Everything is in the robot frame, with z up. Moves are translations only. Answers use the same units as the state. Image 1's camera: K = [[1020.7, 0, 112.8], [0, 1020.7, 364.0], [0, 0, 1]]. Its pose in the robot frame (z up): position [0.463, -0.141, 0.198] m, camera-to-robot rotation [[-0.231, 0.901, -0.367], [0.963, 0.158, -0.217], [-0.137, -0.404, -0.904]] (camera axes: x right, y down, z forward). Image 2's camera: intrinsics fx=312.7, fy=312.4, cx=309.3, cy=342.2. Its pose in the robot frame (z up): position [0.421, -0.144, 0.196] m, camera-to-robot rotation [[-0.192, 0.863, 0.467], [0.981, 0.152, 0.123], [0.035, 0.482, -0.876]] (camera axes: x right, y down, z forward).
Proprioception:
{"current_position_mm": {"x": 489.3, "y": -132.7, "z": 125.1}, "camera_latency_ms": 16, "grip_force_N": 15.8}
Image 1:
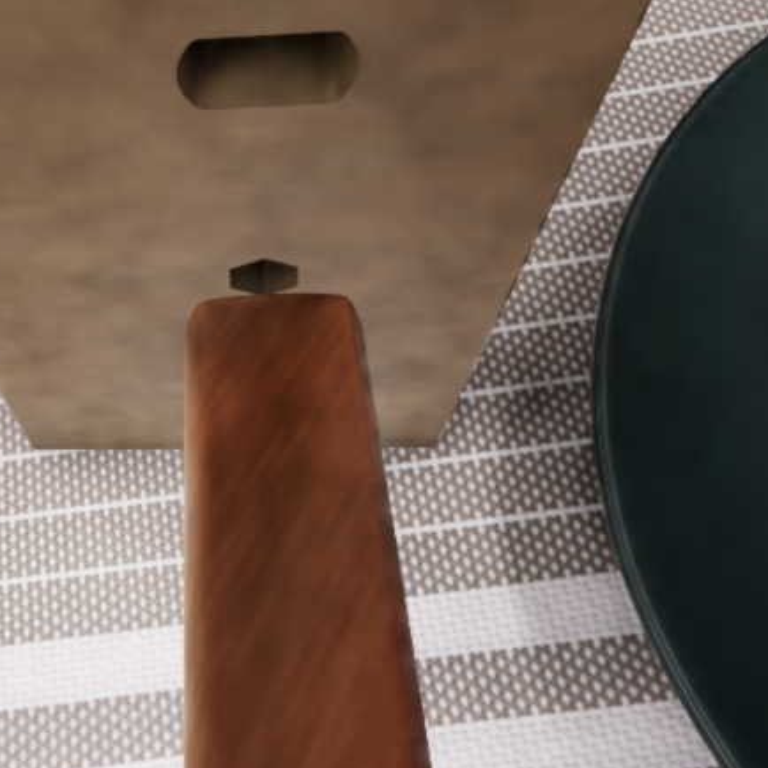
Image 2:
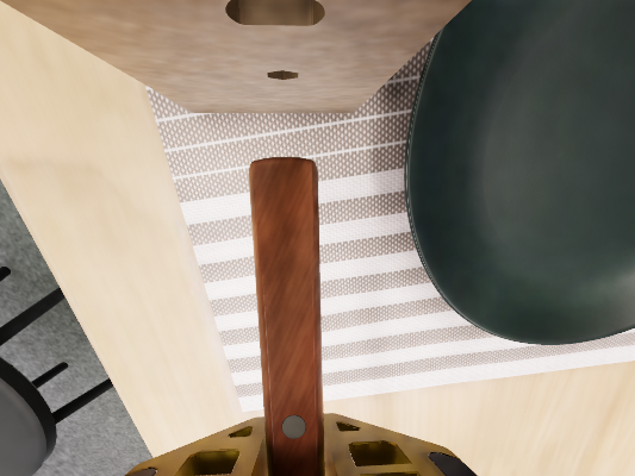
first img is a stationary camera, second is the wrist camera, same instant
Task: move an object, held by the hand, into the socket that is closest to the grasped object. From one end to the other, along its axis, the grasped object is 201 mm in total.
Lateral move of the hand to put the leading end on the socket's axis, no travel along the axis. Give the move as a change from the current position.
{"x": 0.0, "y": 0.1, "z": 8.7}

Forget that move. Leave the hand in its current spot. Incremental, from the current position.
{"x": 0.0, "y": 0.0, "z": 0.0}
